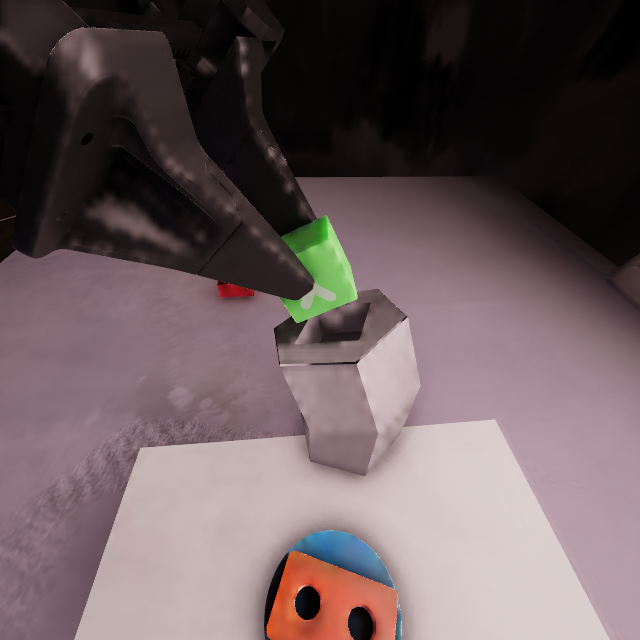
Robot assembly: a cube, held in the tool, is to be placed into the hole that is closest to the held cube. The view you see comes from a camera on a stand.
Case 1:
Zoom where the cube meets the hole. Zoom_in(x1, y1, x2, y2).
zoom_in(250, 220, 410, 380)
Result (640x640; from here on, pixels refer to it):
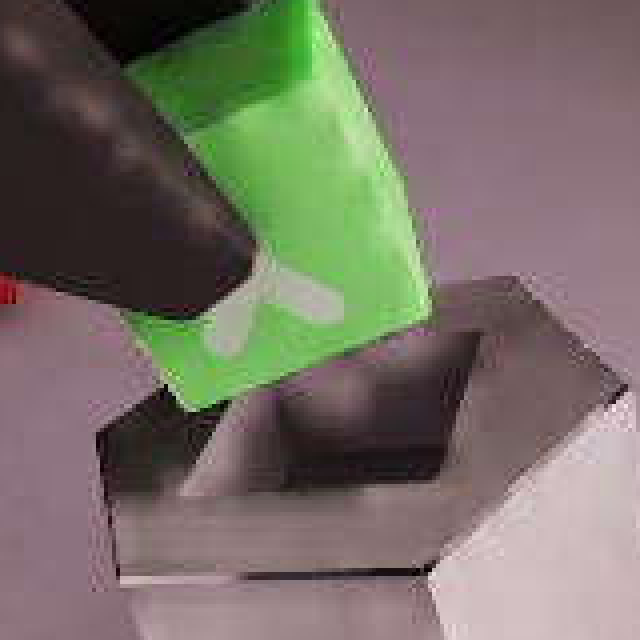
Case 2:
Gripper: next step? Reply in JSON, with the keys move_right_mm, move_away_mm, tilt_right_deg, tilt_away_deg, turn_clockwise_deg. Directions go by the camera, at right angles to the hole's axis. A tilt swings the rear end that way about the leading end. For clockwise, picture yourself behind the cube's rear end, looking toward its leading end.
{"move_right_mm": -0.3, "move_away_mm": 0.5, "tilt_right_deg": 9, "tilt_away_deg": 5, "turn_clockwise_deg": 16}
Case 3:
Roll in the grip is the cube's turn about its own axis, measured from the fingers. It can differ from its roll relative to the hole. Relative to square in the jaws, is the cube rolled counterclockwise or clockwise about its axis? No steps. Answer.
counterclockwise
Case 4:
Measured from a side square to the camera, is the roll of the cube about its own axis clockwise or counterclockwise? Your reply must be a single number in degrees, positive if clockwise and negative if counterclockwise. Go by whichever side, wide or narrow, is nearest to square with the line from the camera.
13
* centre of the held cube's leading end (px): (302, 297)
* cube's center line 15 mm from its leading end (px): (239, 184)
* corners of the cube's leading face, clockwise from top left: (196, 281), (405, 190), (434, 318), (186, 418)
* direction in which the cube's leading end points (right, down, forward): [0.43, 0.72, 0.54]
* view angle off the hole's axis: 60 degrees
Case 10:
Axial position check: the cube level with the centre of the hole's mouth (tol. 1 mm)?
no
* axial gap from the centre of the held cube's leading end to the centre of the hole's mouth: 0.015 m
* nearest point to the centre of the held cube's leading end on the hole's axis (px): (299, 296)
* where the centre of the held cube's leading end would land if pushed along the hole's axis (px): (339, 411)
